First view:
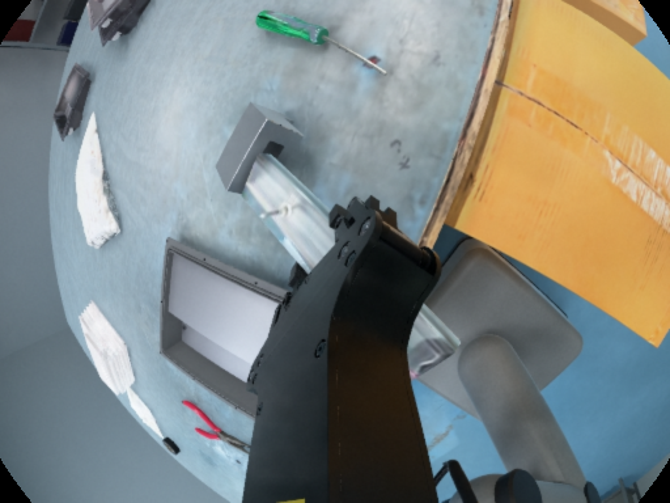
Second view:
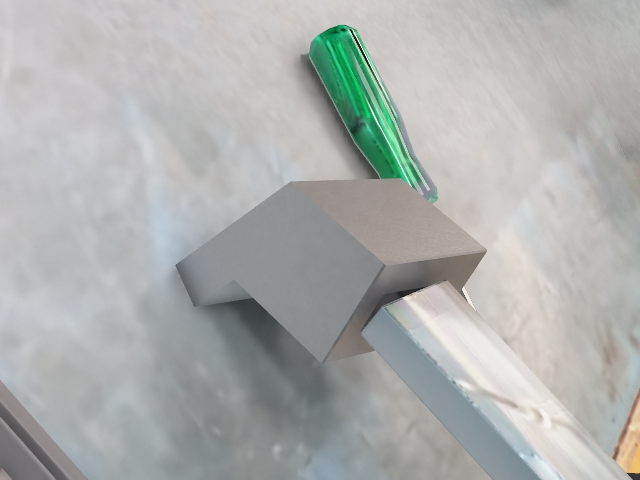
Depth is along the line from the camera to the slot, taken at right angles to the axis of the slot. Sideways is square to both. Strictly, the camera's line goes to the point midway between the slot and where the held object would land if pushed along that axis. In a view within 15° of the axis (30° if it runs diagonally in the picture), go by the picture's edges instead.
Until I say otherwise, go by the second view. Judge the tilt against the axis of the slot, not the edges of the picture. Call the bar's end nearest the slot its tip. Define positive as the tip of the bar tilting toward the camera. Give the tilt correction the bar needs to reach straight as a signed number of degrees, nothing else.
-5.9
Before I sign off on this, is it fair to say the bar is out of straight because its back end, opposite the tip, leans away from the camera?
Yes
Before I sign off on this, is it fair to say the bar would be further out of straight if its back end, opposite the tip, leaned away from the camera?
Yes
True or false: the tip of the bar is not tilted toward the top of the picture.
False
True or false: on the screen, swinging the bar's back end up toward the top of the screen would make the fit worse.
False
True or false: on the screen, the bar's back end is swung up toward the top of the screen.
False
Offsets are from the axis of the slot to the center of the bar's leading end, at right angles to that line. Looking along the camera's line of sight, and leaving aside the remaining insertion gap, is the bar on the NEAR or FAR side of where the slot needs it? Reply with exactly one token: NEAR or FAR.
NEAR
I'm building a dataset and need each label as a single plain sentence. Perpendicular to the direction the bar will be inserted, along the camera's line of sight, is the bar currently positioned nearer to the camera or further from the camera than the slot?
It is positioned nearer to the camera.
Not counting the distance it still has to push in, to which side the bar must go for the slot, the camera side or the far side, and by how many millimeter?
To the far side, 9 mm.
